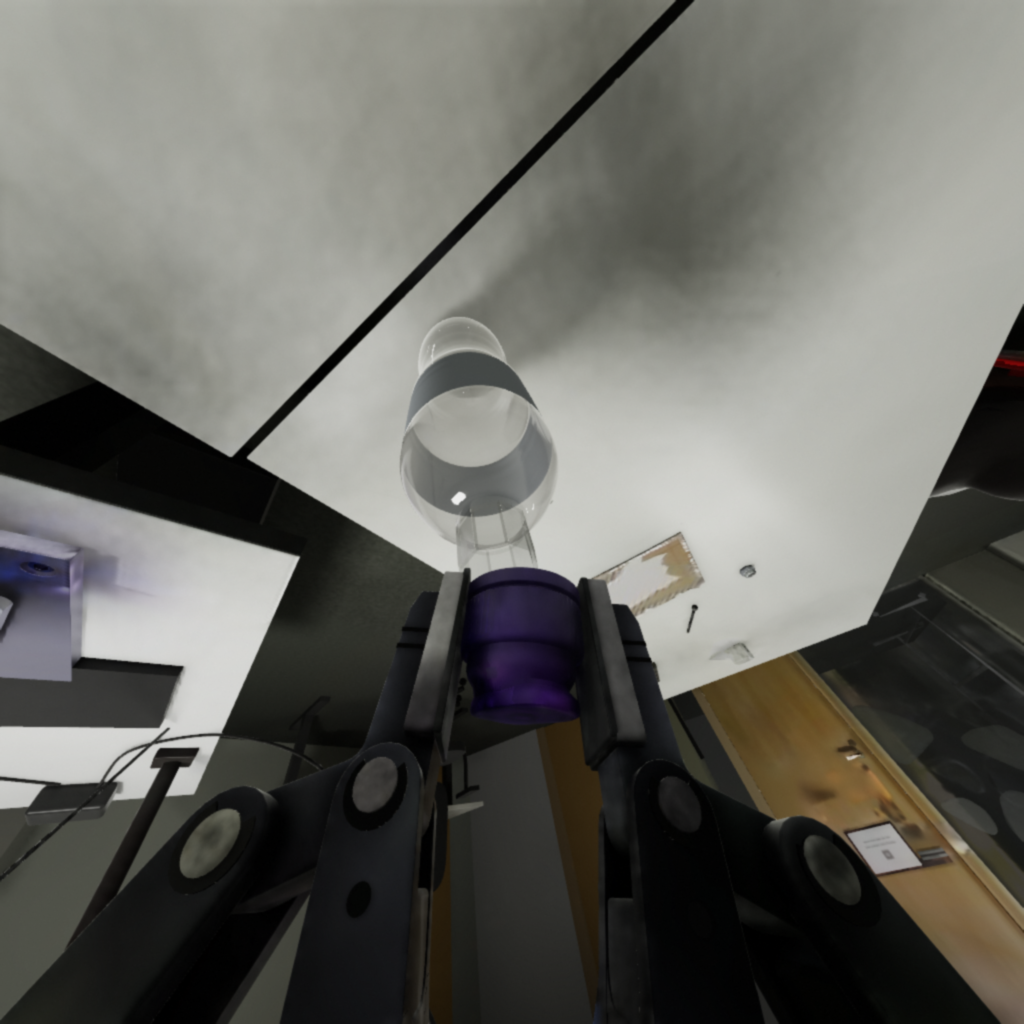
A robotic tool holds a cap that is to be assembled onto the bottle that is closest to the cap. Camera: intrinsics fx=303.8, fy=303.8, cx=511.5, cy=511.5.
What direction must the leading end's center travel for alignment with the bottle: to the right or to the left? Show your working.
Leading end at [522, 597], bottle at [500, 568]
Gap along the axis ≈ 15.1 mm
Pushed straight on, it lands at [513, 556]
Its miss has a component of 15.0 px to the right
Scale that way ≈ 3.08 px/mm
Offset = 15.0 / 3.08 = 4.9 mm
Final answer: Left
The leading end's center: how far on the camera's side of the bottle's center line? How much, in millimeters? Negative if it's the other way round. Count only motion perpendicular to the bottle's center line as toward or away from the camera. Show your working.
Leading end at [522, 597], bottle at [500, 568]
Gap along the axis ≈ 15.1 mm
Pushed straight on, it lands at [513, 556]
Its miss has a component of 9.0 px nearer to the camera
Scale that way ≈ 1.94 px/mm
Offset = 9.0 / 1.94 = 4.6 mm
Final answer: 4.6
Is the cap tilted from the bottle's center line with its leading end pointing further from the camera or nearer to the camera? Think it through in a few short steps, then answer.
If it were straight, the cap would be seen about 58° from end-on
It's seen about 63° from end-on
Its tail end leans 63 - 58 = 5° further from the camera, so its leading end points nearer to the camera
Final answer: Nearer
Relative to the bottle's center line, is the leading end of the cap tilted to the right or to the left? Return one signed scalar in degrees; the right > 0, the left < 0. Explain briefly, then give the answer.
Leading end at [522, 597]
20 mm back along its center line: [521, 674]
If it were straight, that would be at [539, 670]
The difference has a component of 18.5 px to the left
At about 4.23 px/mm, that's 18.5 / 4.23 = 4.4 mm
Its tail end leans asin(4.4 / 20) = 13° that way, so its leading end points to the right
Final answer: 13
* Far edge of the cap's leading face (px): [527, 621]
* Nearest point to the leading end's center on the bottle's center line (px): [507, 609]
